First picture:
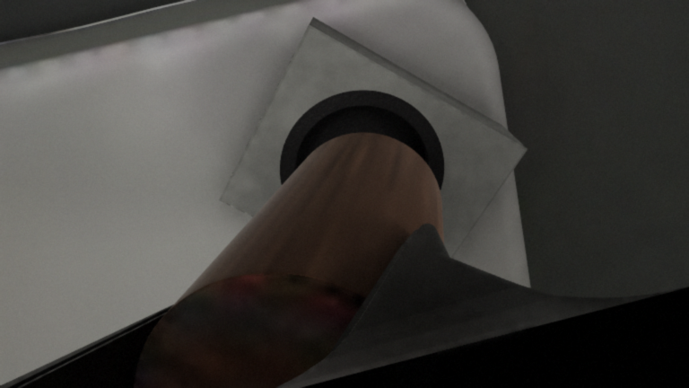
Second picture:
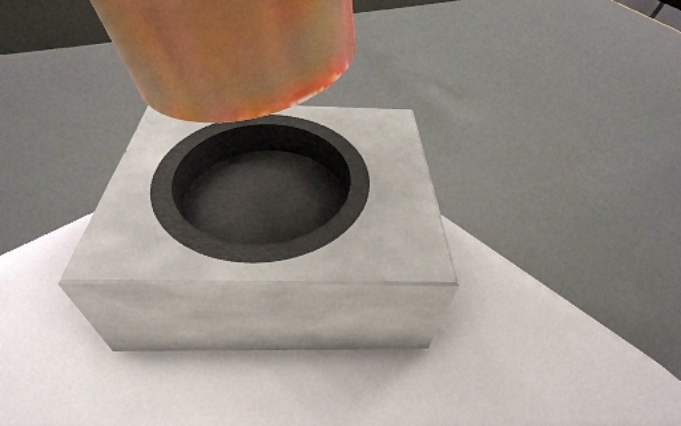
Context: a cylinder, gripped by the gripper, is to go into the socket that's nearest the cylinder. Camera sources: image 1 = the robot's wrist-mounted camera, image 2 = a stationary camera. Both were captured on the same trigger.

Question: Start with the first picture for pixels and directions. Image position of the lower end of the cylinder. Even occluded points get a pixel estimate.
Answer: (364,207)
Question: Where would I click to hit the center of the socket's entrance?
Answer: (362,172)
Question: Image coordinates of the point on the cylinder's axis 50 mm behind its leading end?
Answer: (338,280)
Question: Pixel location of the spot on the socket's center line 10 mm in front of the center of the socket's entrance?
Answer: (363,182)
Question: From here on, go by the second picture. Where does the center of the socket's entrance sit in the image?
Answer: (263,175)
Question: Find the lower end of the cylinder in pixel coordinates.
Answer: (248,58)
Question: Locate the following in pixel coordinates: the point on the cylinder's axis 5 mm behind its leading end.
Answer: (241,34)
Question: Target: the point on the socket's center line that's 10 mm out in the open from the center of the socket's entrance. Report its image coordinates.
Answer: (260,145)
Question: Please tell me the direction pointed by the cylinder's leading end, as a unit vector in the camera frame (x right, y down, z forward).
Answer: [0.11, 0.66, 0.74]
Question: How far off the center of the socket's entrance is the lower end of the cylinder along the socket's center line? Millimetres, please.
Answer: 32.2 mm
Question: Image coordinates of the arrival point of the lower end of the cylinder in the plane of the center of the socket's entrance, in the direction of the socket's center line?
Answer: (261,175)
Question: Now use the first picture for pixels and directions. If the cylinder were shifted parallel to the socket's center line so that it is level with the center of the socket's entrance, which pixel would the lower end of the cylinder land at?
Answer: (360,171)
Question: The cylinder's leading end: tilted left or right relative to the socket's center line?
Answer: right
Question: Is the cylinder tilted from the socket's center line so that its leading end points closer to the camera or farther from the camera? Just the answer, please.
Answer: farther
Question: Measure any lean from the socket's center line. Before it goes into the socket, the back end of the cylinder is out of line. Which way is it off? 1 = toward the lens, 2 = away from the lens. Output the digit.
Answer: 1
